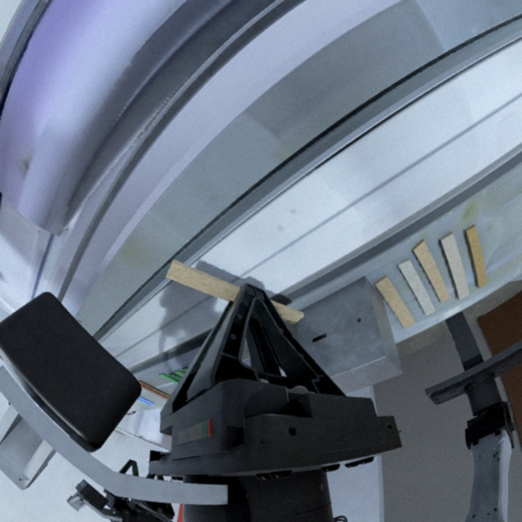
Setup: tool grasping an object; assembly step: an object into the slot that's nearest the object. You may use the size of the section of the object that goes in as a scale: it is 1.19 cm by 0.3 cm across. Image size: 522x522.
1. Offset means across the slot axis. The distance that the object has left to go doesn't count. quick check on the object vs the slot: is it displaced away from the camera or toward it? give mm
toward the camera, 8.0 mm
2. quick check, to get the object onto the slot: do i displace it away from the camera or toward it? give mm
away from the camera, 8.0 mm
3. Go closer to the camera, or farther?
Farther.
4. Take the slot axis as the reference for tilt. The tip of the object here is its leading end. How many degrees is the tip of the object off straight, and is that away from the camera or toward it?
2°, toward the camera
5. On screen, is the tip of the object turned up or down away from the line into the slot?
up
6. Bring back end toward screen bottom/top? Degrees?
Toward screen top, 15°
